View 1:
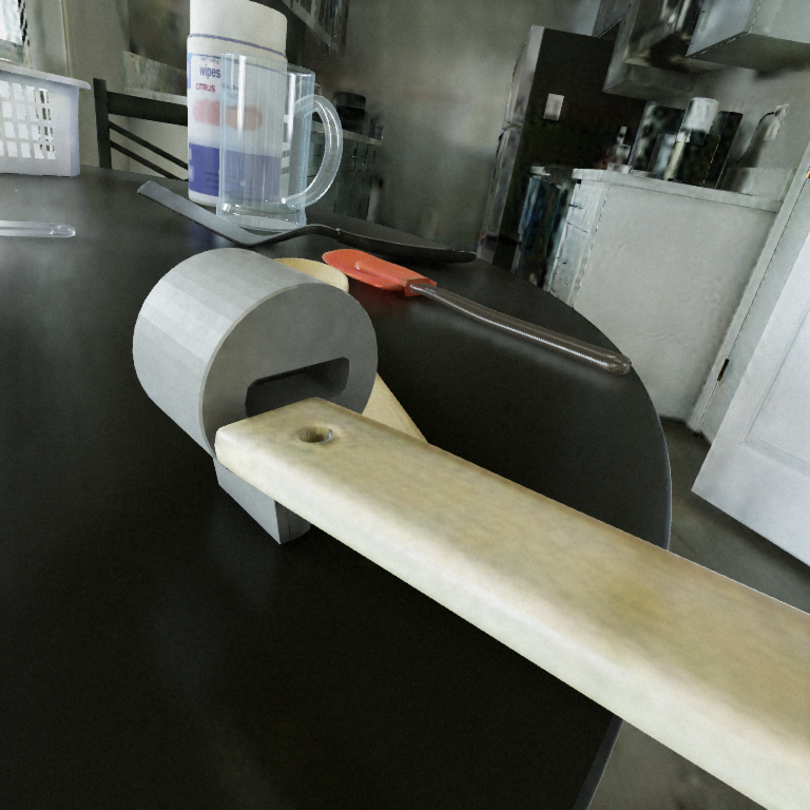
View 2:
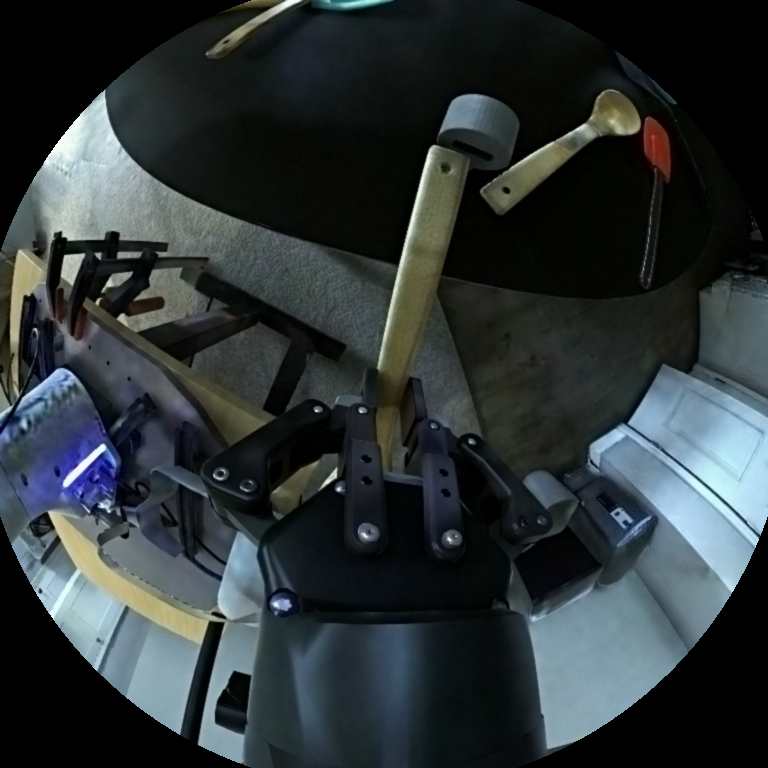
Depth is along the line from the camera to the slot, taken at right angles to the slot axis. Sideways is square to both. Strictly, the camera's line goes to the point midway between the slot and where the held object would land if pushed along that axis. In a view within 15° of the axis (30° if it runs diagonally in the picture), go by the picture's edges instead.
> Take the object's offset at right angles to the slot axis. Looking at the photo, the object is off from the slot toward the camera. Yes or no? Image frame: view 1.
Yes
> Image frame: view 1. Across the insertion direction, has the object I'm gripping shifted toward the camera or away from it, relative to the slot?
It has shifted toward the camera.
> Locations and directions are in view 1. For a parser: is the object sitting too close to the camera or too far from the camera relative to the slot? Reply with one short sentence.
It is too close to the camera.
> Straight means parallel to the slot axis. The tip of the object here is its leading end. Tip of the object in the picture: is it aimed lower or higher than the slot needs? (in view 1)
lower
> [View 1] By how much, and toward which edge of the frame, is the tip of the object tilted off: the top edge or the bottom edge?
6° toward the bottom edge
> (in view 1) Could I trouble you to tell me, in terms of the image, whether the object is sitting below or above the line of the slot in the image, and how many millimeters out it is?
Below, 10 mm
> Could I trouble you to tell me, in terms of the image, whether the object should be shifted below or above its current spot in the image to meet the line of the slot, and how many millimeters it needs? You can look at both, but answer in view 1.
Above, 10 mm
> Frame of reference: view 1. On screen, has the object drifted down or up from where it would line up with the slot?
Down
